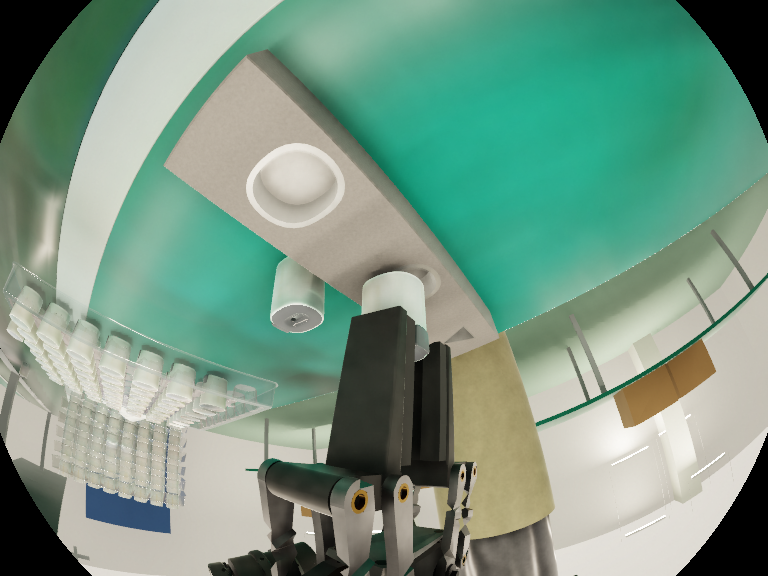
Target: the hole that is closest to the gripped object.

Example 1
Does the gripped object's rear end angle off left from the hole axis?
Yes

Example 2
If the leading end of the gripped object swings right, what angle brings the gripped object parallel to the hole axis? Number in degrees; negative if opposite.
-8.0

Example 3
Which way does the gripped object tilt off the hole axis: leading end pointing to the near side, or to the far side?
Near side

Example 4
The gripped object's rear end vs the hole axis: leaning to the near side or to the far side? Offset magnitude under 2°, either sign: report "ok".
Far side

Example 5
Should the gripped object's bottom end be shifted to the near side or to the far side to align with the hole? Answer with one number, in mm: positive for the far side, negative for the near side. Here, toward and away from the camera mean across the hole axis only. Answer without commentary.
7

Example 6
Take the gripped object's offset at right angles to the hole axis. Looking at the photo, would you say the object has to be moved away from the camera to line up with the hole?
Yes

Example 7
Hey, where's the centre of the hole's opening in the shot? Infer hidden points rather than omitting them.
(406,287)

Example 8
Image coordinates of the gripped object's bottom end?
(393,289)

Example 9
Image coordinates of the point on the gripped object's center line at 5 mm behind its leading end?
(393,297)

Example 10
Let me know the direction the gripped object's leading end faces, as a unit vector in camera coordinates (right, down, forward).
[0.01, -0.83, 0.55]

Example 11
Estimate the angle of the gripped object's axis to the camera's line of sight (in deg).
56.5°

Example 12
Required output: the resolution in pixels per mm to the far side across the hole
1.2

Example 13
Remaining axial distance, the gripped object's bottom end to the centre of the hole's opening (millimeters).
4 mm

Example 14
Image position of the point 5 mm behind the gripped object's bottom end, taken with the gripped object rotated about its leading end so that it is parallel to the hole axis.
(394,297)

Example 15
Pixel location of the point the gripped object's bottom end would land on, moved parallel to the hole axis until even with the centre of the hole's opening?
(392,282)
